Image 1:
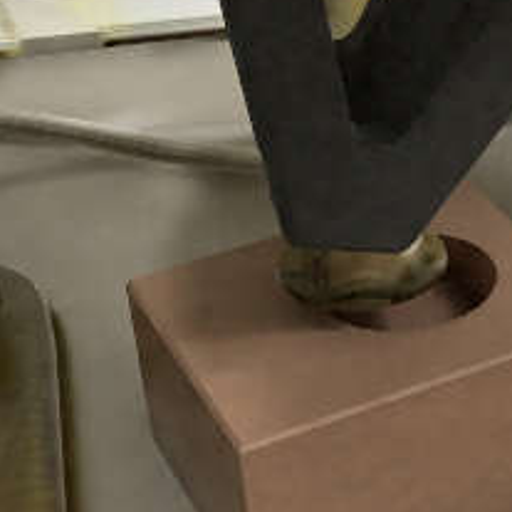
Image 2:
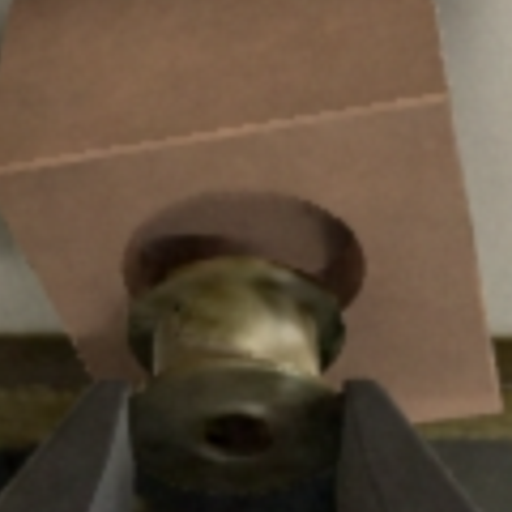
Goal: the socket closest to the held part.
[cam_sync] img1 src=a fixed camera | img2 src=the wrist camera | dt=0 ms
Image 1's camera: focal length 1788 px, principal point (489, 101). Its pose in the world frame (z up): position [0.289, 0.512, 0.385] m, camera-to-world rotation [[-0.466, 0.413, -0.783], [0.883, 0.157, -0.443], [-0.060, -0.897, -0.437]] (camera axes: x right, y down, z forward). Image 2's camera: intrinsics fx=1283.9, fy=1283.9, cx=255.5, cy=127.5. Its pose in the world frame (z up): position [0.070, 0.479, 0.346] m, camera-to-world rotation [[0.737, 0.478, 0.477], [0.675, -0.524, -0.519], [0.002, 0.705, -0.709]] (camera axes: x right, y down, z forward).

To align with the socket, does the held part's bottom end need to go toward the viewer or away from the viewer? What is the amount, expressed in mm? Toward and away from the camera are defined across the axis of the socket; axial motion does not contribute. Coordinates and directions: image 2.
5 mm toward
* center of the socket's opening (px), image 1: (405, 279)
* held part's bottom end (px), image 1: (362, 265)
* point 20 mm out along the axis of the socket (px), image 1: (391, 133)
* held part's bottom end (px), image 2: (236, 328)
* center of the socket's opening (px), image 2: (243, 272)
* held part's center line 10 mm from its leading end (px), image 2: (235, 419)
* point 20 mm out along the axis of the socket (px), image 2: (242, 465)
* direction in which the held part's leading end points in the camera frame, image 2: [-0.01, -0.69, 0.72]
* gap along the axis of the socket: 3 mm
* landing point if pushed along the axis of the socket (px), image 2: (236, 304)
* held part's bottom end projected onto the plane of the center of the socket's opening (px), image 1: (364, 284)

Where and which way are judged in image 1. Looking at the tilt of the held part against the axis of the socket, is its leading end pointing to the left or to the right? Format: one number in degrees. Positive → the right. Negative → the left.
-1

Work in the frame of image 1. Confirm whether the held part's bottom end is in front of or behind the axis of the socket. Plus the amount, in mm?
0 mm
